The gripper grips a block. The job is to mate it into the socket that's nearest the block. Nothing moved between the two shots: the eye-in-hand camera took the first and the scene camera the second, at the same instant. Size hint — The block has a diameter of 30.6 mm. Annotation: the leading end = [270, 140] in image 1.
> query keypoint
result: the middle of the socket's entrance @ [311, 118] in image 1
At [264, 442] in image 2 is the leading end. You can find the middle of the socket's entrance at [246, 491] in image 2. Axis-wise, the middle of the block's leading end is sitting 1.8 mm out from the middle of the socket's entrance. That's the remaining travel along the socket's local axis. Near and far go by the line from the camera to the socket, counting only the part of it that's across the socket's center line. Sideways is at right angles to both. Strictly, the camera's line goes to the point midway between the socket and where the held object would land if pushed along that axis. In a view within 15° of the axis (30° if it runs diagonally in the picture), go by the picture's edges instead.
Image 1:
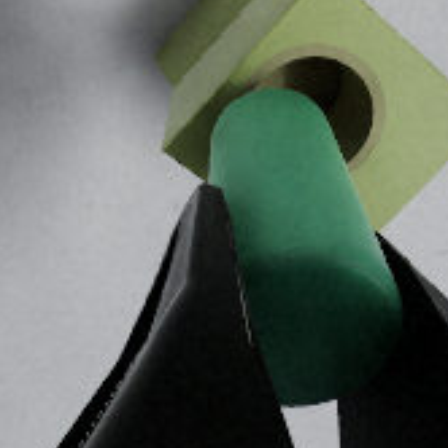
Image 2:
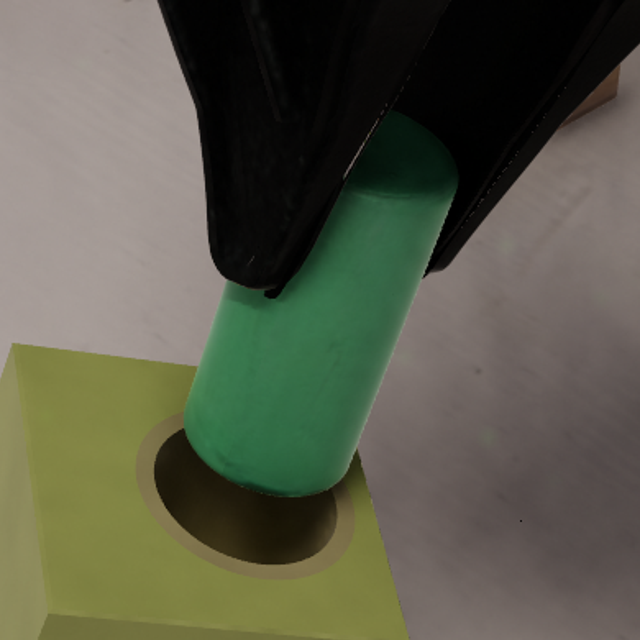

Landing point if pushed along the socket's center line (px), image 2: [261, 449]
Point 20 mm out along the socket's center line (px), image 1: [327, 150]

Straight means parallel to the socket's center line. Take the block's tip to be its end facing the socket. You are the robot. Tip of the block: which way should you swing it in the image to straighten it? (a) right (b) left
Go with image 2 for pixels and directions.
b

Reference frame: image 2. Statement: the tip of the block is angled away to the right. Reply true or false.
true
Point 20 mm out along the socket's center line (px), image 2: [284, 408]
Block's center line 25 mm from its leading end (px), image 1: [280, 196]
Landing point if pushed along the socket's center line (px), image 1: [270, 137]

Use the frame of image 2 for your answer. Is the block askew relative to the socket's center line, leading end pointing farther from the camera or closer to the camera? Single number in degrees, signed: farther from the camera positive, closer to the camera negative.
-3.3
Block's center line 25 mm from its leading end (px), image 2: [305, 329]

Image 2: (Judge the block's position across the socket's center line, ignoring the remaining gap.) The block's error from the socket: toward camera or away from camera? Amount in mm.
Away from camera, 11.7 mm.

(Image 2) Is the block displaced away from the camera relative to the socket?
Yes

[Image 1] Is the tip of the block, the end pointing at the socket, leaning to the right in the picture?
Yes

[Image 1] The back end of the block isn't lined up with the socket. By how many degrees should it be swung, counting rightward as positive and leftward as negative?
+3.2°
